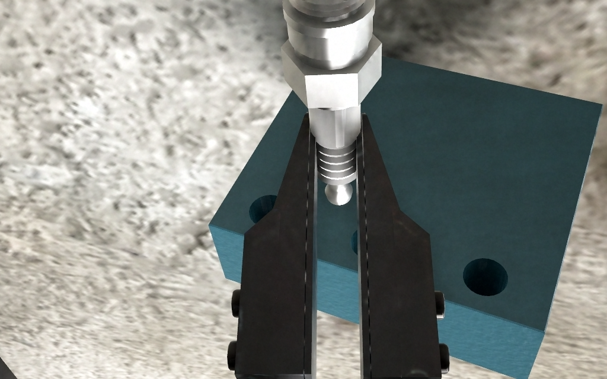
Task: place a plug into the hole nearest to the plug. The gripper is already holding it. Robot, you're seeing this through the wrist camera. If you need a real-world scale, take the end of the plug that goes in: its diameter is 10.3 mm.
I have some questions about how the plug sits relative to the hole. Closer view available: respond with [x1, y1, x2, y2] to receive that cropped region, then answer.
[140, 80, 420, 360]
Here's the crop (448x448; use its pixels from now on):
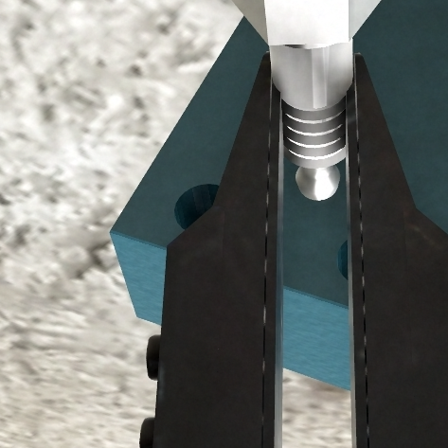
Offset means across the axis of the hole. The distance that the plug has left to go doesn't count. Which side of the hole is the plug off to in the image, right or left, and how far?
Left, 7.4 mm
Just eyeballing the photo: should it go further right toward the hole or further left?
It should go further right.
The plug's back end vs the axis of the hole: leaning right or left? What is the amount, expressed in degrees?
Right, 1°
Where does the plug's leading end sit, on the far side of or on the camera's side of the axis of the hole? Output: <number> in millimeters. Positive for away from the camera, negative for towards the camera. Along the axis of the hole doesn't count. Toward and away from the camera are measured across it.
-5.5
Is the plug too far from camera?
No
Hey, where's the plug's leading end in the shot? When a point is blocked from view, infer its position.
[318, 185]
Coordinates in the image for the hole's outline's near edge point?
[371, 287]
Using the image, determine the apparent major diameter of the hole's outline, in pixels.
67 px
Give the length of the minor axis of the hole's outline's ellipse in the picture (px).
55 px
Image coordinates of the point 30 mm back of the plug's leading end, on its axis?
[310, 33]
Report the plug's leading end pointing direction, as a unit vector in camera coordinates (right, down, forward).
[0.07, 0.63, 0.77]
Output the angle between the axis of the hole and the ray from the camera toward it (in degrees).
34°
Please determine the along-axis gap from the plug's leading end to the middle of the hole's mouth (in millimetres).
27.4 mm
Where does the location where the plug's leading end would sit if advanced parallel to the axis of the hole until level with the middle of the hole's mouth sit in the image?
[326, 289]
